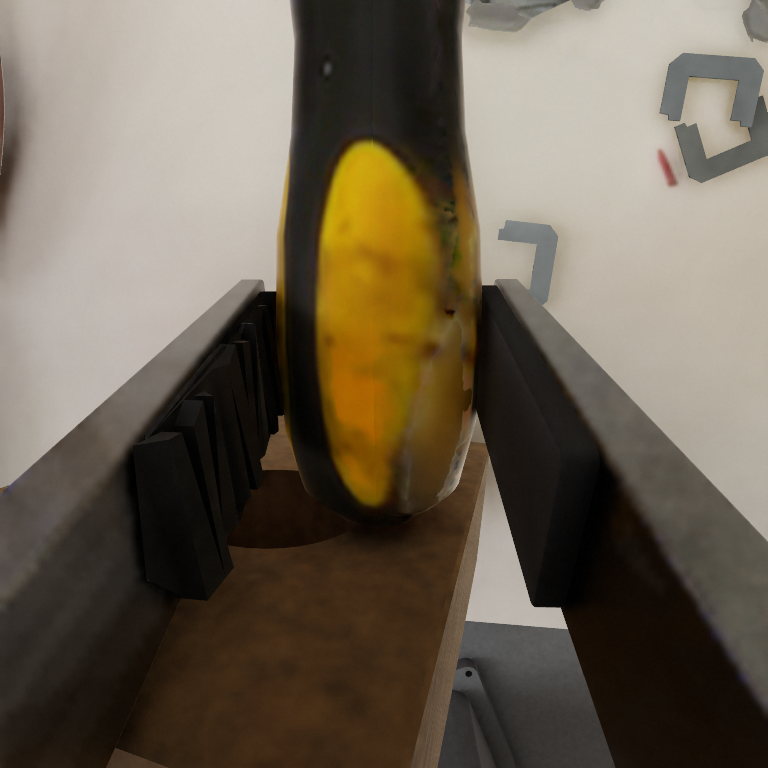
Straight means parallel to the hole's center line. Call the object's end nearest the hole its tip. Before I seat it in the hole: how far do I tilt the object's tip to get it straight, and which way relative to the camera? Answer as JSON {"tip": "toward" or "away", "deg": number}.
{"tip": "toward", "deg": 7}
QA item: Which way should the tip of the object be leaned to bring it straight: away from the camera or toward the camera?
The tip should be leaned 7° toward the camera.
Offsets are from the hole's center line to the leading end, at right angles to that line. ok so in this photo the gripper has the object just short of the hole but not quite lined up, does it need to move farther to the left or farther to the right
farther to the left
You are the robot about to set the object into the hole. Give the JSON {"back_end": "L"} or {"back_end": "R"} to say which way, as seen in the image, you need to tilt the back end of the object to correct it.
{"back_end": "R"}
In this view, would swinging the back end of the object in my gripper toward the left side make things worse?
Yes
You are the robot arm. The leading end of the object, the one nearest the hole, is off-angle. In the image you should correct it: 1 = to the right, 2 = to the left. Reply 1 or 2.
2
